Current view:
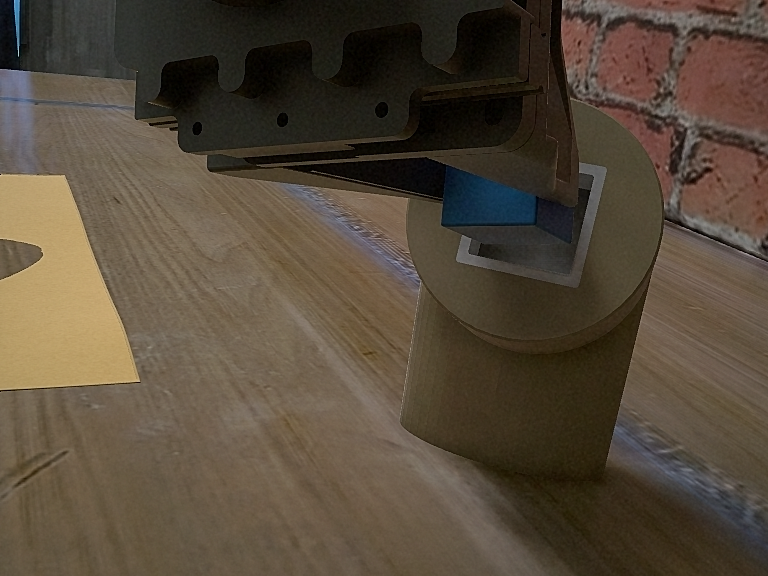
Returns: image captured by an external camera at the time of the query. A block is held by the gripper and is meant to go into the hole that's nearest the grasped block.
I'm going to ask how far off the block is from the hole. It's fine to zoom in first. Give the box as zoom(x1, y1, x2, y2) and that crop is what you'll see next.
zoom(410, 90, 670, 350)
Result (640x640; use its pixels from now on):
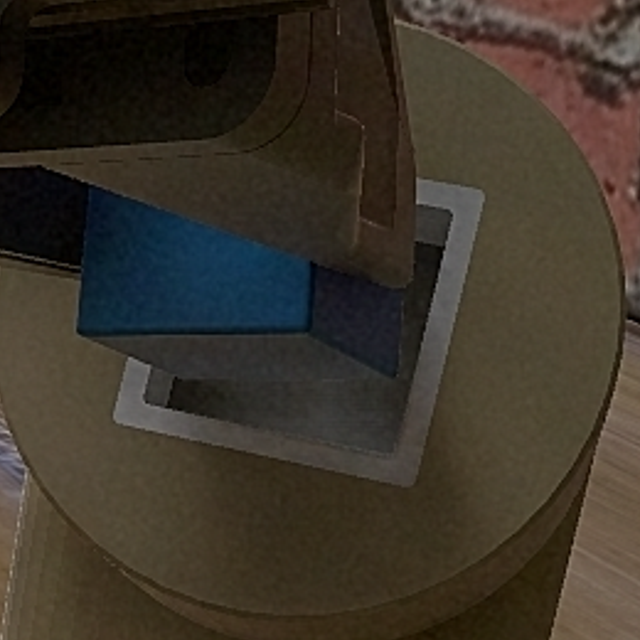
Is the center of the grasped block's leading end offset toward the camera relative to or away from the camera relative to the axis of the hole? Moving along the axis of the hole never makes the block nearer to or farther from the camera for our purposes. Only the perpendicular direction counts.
away
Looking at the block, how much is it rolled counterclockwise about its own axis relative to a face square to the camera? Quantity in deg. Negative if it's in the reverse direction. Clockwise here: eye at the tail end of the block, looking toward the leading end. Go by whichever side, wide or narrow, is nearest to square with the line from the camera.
+30
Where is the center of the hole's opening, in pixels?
(296, 307)
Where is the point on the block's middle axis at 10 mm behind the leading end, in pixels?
(259, 244)
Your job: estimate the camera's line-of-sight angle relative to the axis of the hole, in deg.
15
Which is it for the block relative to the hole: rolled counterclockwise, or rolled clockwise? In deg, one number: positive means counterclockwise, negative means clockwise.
+9
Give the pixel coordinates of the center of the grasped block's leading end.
(296, 265)
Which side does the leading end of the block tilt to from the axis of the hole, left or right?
right
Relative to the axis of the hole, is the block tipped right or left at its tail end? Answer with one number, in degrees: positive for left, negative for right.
+18
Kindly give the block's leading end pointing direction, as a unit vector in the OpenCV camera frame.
[0.53, 0.14, 0.84]
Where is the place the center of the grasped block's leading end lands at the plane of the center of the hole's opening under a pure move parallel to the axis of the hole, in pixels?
(299, 276)
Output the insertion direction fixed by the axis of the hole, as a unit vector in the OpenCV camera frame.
[0.24, 0.17, 0.96]
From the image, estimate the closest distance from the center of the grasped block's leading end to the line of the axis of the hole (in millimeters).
3
